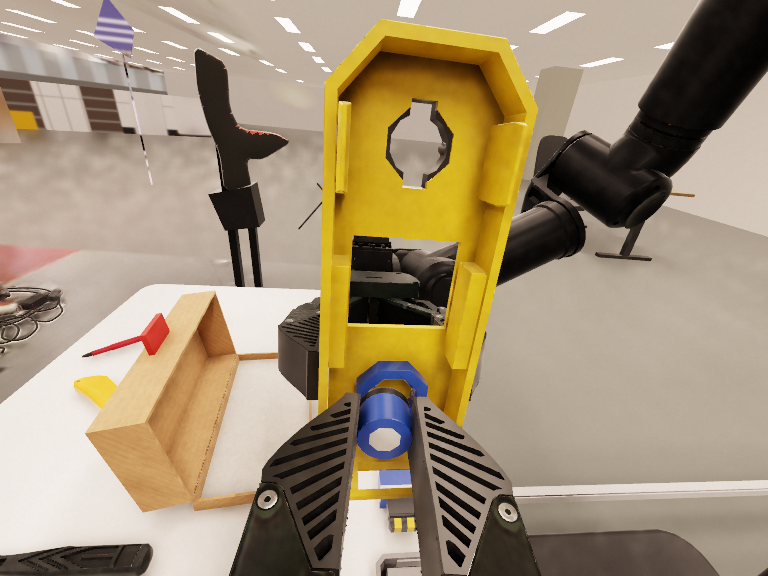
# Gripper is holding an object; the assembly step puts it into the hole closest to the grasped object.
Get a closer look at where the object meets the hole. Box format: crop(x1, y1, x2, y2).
crop(300, 320, 460, 480)
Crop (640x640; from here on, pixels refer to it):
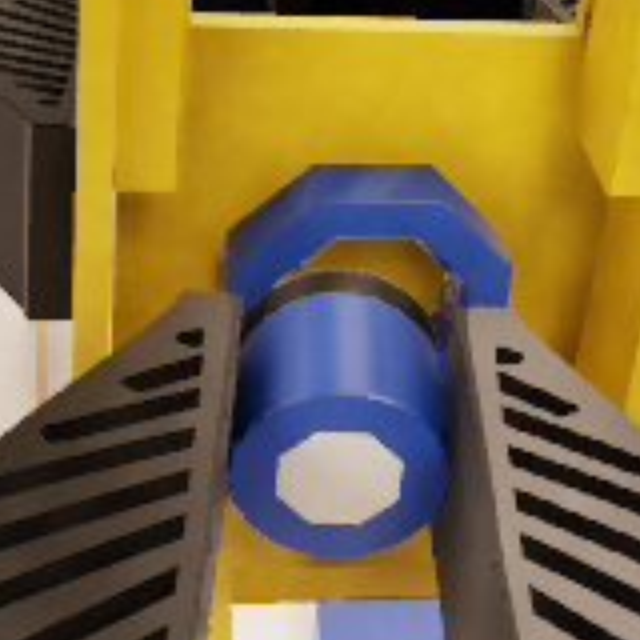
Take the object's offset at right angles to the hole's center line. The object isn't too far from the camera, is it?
No, it isn't.
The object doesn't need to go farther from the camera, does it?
Yes, it does.
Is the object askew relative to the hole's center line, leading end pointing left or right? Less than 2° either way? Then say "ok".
Right
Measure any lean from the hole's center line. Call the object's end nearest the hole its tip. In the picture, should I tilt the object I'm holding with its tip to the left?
Yes
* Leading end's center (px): (336,335)
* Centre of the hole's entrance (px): (366,319)
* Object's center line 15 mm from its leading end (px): (338,442)
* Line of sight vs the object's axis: 42.7°
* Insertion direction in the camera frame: [-0.11, -0.38, 0.92]
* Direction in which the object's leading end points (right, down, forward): [-0.02, -0.39, 0.92]
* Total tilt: 5.6°
